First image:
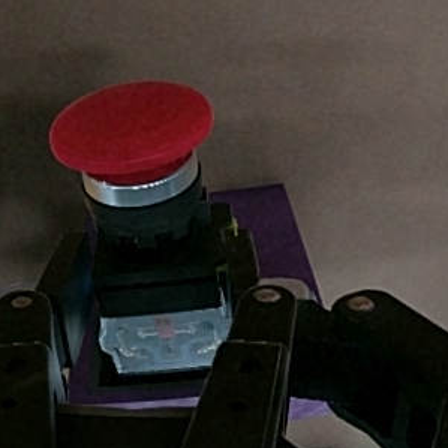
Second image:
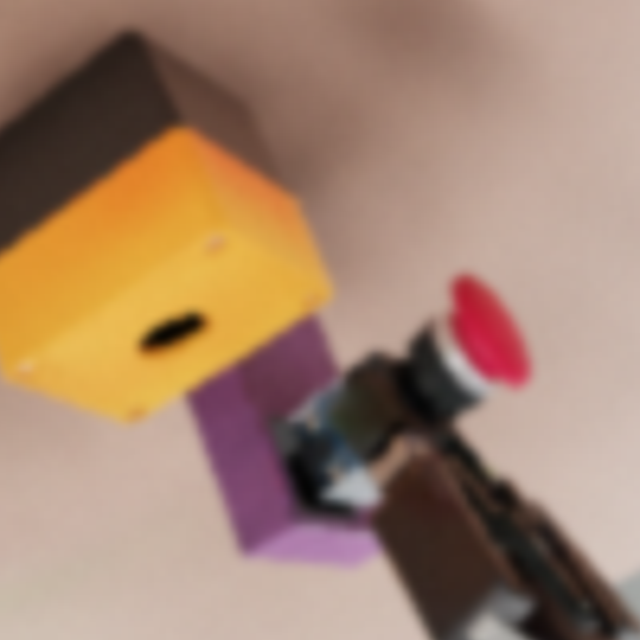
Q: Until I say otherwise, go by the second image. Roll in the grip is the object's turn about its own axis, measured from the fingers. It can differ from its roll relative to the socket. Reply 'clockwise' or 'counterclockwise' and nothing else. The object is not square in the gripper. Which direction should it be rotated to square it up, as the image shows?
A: clockwise
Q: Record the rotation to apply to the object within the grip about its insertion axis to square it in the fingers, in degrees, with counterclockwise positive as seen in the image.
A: -2°
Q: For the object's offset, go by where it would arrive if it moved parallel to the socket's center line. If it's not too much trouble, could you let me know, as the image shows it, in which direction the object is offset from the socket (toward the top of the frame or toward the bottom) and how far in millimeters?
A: Toward the bottom of the frame, 1.5 mm
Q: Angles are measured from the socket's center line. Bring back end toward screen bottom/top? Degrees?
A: Toward screen bottom, 5°
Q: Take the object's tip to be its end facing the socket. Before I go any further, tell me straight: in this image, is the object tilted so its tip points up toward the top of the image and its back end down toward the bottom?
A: No
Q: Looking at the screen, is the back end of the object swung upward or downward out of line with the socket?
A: upward
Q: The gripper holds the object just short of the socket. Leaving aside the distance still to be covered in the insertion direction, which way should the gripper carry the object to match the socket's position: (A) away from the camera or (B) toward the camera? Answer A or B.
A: B
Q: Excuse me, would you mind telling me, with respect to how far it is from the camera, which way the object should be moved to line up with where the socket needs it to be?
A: Nearer the camera
